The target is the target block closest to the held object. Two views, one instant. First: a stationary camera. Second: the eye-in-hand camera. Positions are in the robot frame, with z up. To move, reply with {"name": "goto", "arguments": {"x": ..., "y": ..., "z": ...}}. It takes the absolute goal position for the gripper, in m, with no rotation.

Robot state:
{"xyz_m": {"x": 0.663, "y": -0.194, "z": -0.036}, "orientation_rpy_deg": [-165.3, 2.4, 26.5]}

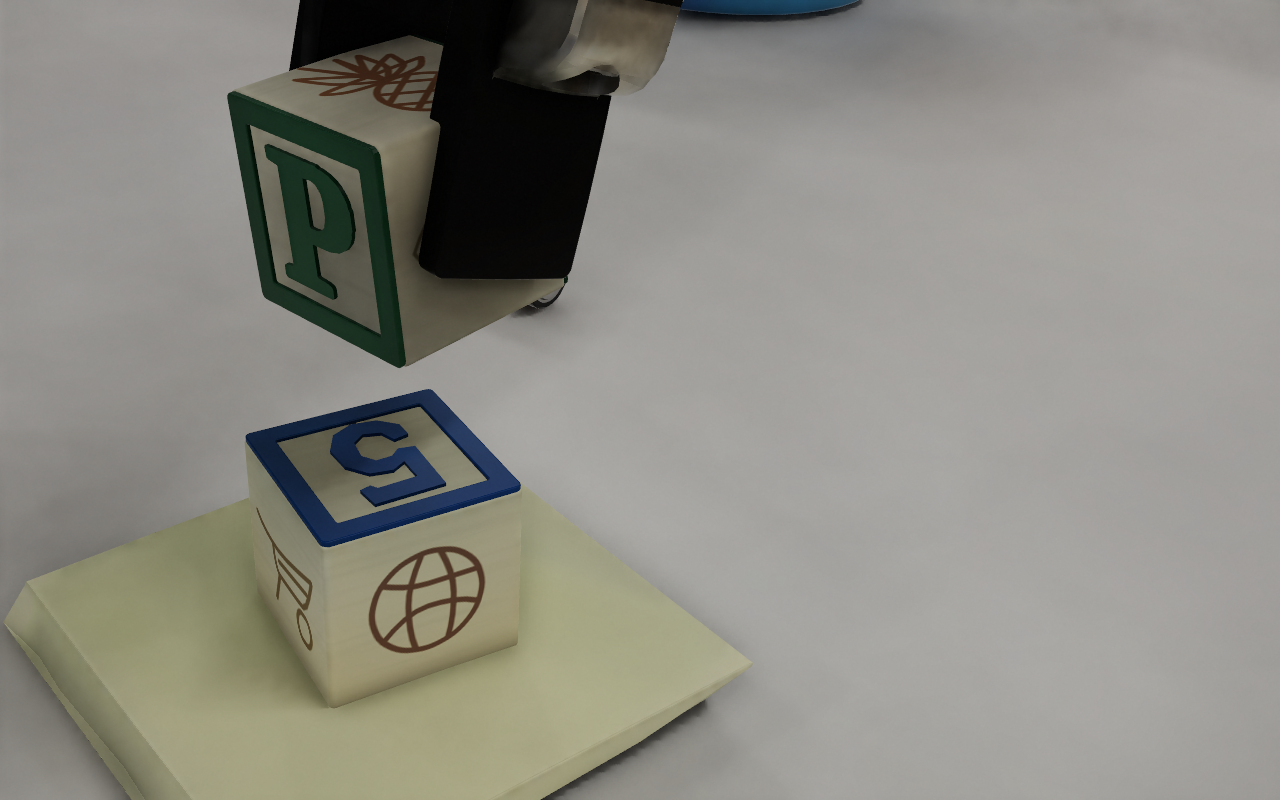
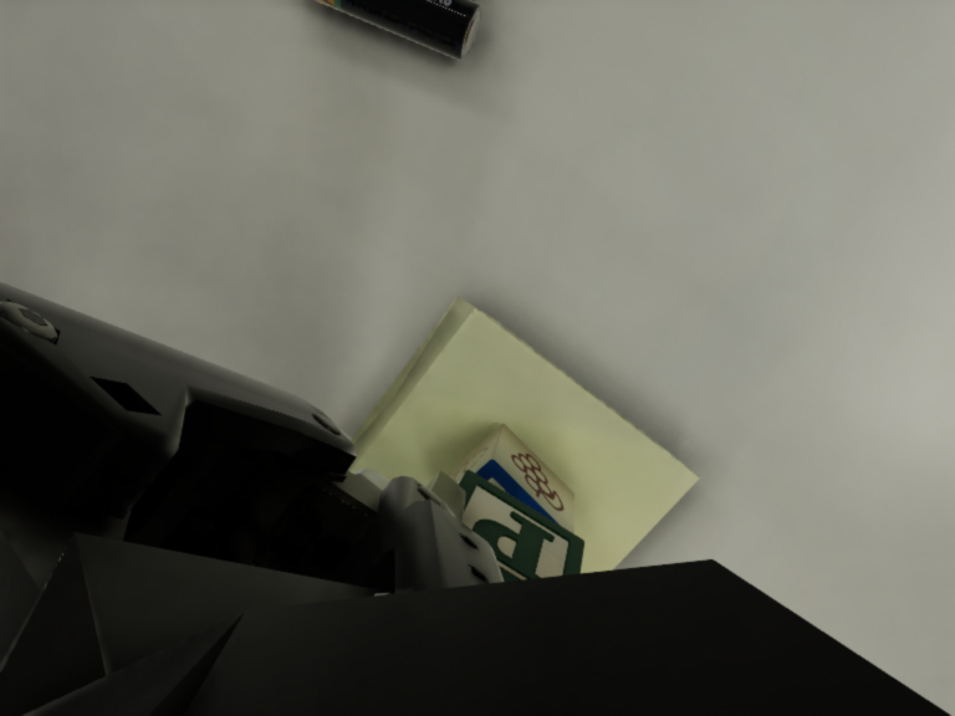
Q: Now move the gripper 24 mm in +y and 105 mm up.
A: {"name": "goto", "arguments": {"x": 0.663, "y": -0.170, "z": 0.069}}
